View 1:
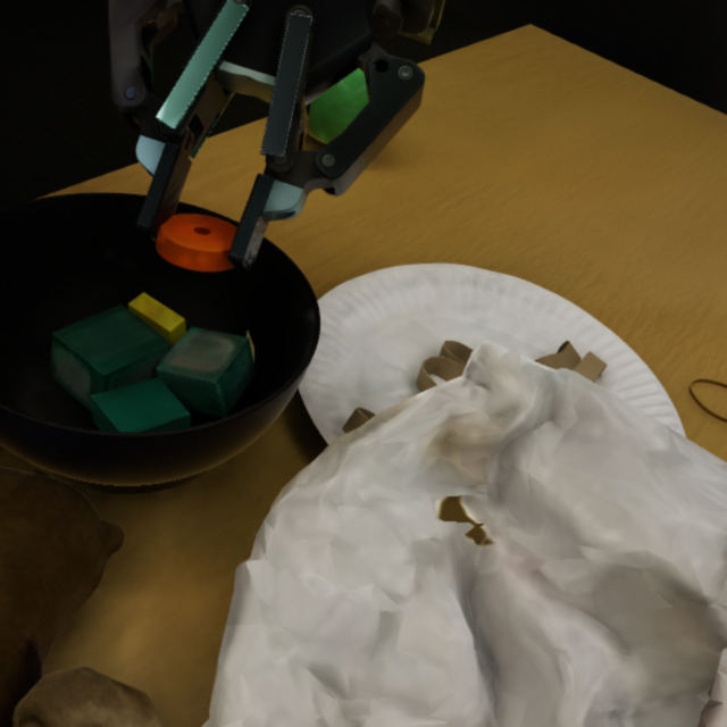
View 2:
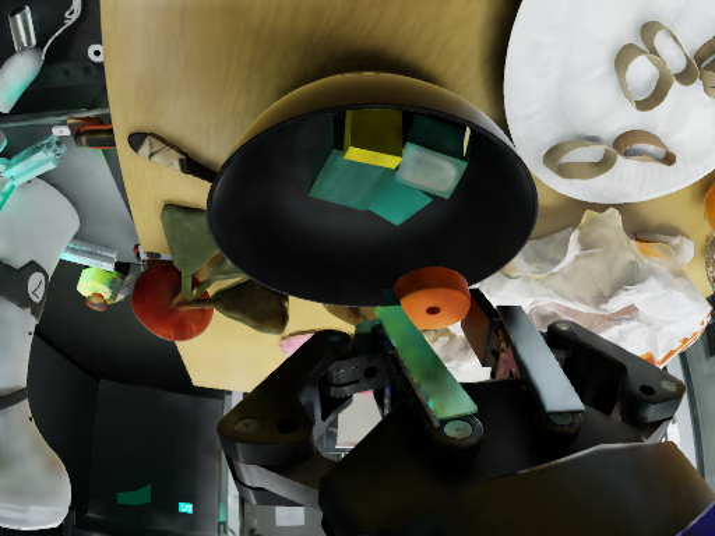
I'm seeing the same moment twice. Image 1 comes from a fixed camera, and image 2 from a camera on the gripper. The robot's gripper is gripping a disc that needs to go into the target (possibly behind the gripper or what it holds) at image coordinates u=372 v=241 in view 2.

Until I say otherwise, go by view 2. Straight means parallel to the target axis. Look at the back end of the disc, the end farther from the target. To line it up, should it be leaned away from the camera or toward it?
Away
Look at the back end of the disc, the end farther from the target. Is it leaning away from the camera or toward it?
Toward it
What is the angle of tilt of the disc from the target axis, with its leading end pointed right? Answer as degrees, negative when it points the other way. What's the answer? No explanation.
1.5
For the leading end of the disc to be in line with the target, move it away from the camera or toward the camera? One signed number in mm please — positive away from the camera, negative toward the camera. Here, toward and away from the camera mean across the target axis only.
1.8
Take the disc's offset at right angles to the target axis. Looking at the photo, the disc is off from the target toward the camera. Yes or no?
Yes
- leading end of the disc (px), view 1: (198, 253)
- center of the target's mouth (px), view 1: (131, 297)
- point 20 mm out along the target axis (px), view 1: (134, 260)
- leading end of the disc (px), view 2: (430, 290)
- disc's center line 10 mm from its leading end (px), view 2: (431, 308)
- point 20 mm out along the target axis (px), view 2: (374, 276)
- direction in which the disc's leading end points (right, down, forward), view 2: [0.03, -0.79, 0.62]
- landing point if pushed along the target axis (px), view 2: (423, 235)
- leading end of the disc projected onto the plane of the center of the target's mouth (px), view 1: (190, 309)
